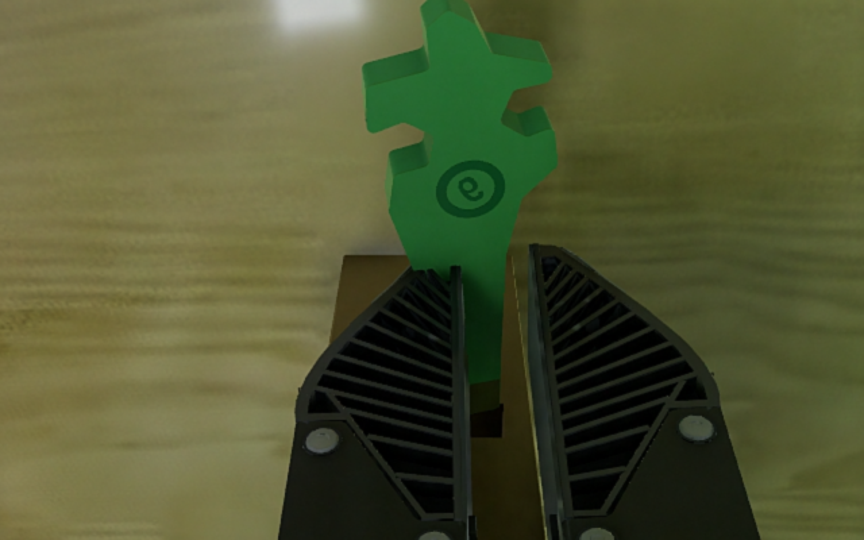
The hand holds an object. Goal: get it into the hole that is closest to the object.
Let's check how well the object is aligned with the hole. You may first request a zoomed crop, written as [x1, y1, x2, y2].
[370, 200, 650, 480]
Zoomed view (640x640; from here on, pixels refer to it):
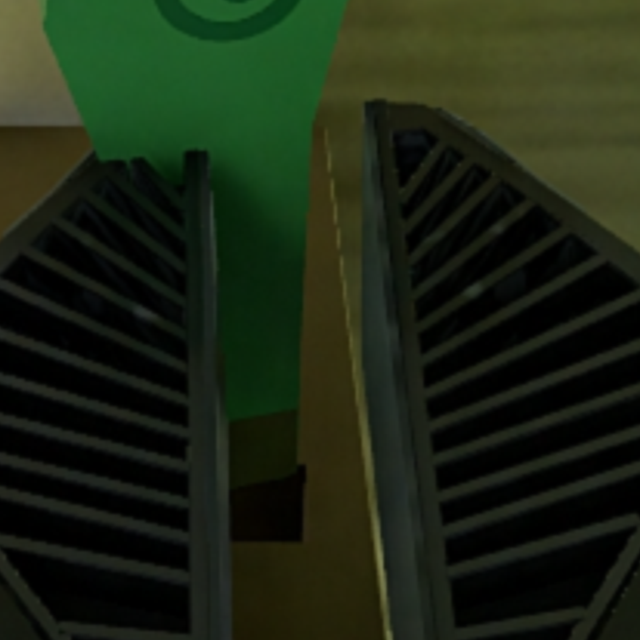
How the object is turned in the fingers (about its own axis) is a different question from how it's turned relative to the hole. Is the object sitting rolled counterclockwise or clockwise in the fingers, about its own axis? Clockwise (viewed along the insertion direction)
Counterclockwise
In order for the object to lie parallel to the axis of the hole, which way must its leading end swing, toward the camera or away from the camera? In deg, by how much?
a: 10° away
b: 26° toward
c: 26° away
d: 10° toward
d
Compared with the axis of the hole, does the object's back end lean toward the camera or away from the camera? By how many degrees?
Toward, 10°
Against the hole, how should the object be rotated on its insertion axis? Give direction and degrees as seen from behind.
Clockwise 8°
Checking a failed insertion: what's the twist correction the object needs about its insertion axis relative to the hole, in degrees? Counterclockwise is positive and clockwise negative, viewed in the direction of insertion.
-8°
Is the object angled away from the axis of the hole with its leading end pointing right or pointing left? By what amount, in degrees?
Right, 1°
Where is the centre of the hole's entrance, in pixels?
(213, 501)
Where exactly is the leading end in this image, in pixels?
(211, 466)
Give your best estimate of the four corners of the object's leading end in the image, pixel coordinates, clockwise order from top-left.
(135, 444), (273, 428), (288, 488), (146, 505)
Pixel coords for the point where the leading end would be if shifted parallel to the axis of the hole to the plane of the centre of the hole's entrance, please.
(210, 506)
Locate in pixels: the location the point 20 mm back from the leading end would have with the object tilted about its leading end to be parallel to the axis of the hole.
(214, 271)
